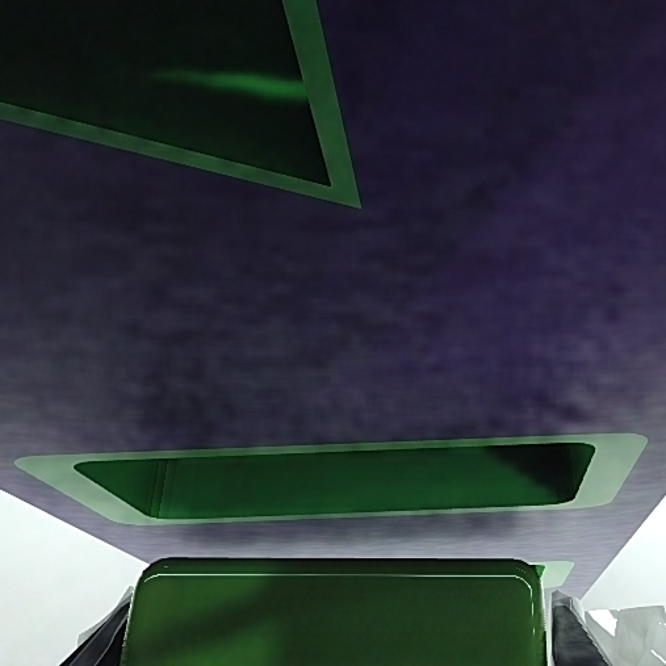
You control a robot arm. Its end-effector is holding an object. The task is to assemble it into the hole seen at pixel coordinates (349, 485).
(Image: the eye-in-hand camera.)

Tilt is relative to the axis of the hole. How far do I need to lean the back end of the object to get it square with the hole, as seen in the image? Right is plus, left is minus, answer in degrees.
2°

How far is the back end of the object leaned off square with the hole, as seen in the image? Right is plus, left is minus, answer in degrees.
-2°

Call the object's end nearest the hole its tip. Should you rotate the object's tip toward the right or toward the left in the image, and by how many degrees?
Toward the left, 2°

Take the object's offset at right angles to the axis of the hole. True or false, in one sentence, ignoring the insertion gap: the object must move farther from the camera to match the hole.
False, it must not move farther from the camera.

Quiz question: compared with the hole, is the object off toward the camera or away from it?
Away from it

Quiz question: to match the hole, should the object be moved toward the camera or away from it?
Toward it

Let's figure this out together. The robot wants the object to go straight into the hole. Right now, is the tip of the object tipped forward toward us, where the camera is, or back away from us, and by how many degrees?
Forward toward us, 2 degrees.

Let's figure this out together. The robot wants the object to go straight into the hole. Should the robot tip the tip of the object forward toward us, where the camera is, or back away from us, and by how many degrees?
Back away from us, 2 degrees.

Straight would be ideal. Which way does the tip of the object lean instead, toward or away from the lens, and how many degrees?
Toward the lens, 2°
